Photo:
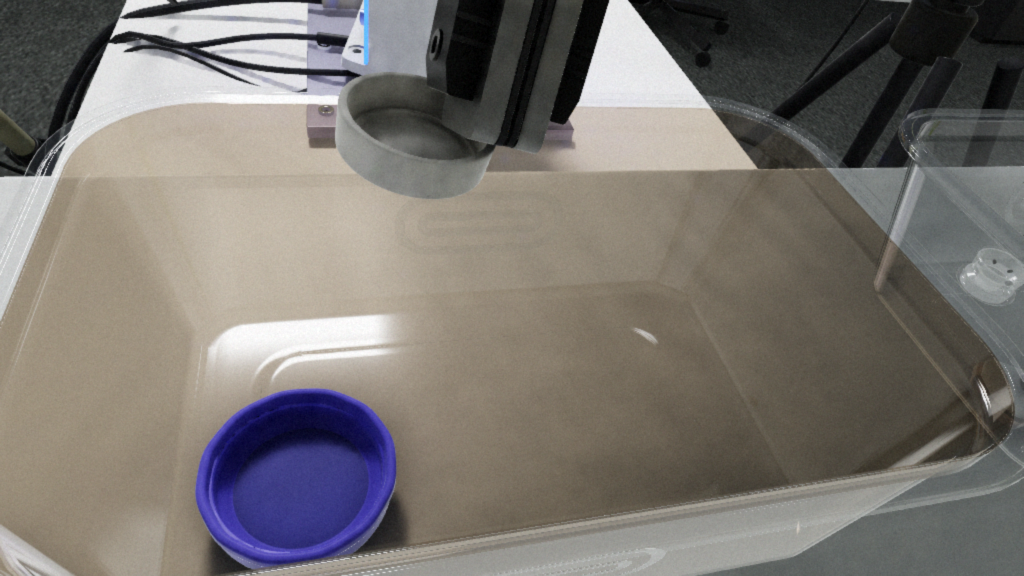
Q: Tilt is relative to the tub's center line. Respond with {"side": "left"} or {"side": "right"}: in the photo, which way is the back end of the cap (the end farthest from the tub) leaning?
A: {"side": "right"}
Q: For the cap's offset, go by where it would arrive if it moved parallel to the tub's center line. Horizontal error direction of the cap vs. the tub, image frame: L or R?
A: L
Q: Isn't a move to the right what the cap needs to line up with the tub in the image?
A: Yes
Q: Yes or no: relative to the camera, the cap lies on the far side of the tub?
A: Yes
